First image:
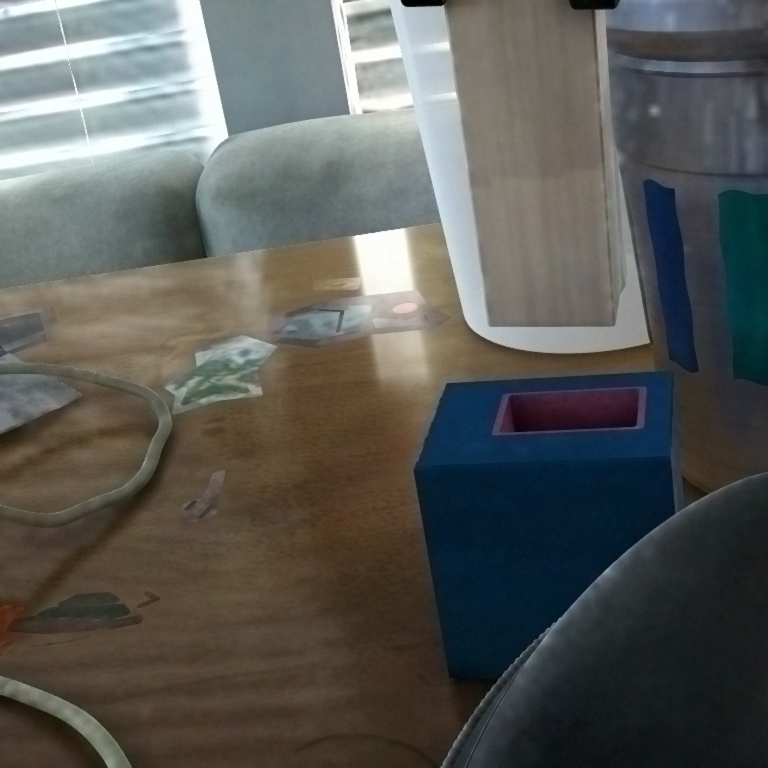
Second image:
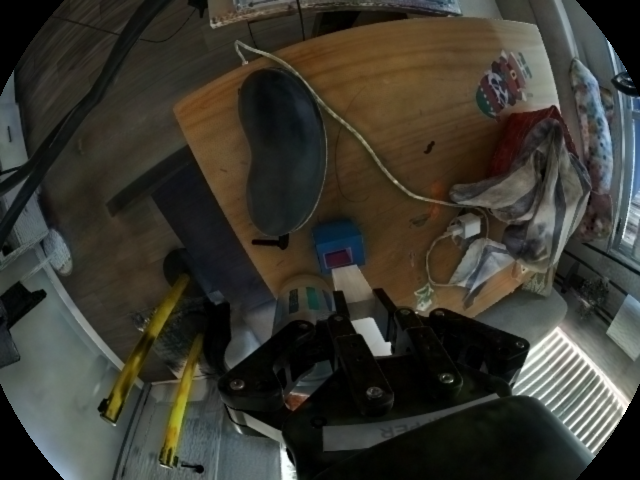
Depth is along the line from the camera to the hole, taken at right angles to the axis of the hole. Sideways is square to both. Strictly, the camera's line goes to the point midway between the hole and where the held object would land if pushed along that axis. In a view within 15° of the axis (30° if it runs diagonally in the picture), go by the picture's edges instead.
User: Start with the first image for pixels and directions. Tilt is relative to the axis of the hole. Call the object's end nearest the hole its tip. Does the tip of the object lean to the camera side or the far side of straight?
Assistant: It leans to the far side, by 12°.
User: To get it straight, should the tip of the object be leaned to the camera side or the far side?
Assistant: Lean it 12° to the camera side.
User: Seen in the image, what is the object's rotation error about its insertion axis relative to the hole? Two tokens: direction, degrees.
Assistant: clockwise 3
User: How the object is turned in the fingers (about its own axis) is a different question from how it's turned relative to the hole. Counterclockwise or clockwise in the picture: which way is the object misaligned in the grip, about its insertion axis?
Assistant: counterclockwise
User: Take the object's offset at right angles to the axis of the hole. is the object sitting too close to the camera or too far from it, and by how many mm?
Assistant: too far from the camera, 7.9 mm
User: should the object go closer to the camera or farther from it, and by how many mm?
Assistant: closer to the camera, 7.9 mm
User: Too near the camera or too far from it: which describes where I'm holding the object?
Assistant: Too far from it.
